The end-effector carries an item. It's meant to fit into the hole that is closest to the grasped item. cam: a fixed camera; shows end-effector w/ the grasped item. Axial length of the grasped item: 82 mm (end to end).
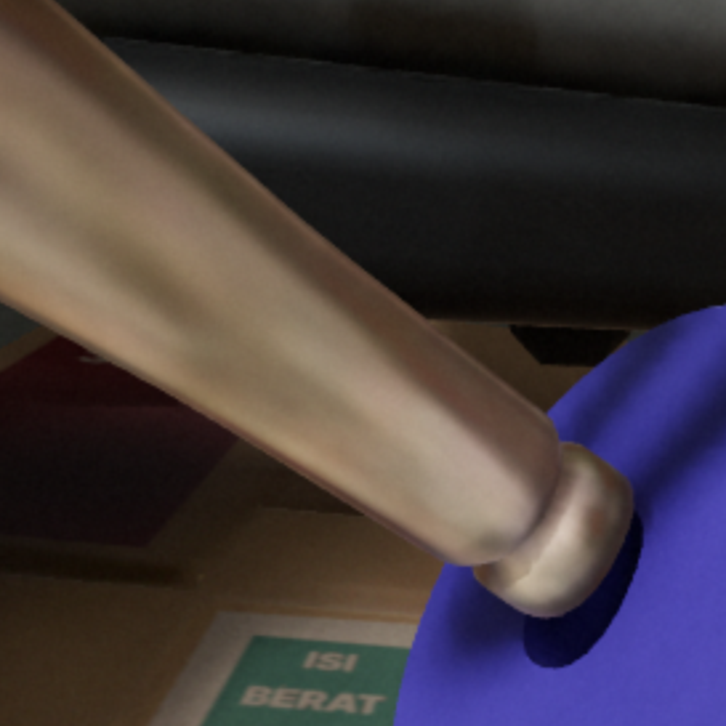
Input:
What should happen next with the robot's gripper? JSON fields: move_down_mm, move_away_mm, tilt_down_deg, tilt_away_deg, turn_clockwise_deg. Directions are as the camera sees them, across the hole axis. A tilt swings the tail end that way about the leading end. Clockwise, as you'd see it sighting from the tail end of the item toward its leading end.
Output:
{"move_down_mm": 2.8, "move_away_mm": 0.5, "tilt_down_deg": 3, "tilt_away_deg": 8, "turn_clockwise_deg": 0}
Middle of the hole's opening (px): (580, 584)
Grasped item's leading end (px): (573, 543)
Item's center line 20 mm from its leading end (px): (396, 419)
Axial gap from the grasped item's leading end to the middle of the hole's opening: 3 mm
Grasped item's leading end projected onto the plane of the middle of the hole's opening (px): (599, 558)
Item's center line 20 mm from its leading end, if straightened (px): (376, 426)
